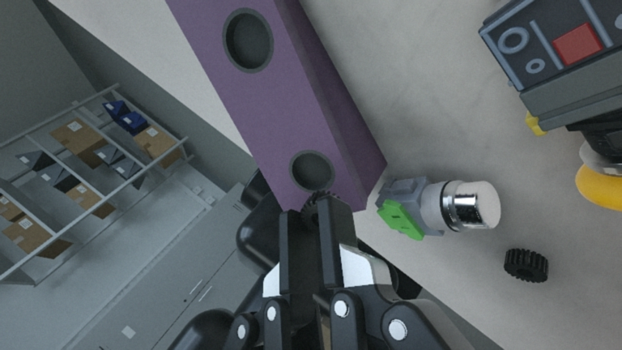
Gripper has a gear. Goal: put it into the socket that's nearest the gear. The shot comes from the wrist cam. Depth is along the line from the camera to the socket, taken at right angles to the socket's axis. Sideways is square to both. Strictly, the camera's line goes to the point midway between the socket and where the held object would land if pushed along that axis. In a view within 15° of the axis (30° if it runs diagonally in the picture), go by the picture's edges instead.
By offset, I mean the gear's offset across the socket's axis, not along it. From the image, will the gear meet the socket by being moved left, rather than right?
Yes
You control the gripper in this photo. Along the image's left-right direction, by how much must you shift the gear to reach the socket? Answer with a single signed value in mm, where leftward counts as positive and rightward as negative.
+16.8 mm
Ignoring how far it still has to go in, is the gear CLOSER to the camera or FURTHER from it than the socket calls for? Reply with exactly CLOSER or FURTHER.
FURTHER
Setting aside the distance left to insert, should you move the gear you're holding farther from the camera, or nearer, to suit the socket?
Nearer
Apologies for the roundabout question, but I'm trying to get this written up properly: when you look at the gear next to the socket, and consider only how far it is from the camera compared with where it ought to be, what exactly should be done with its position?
Move it closer to the camera
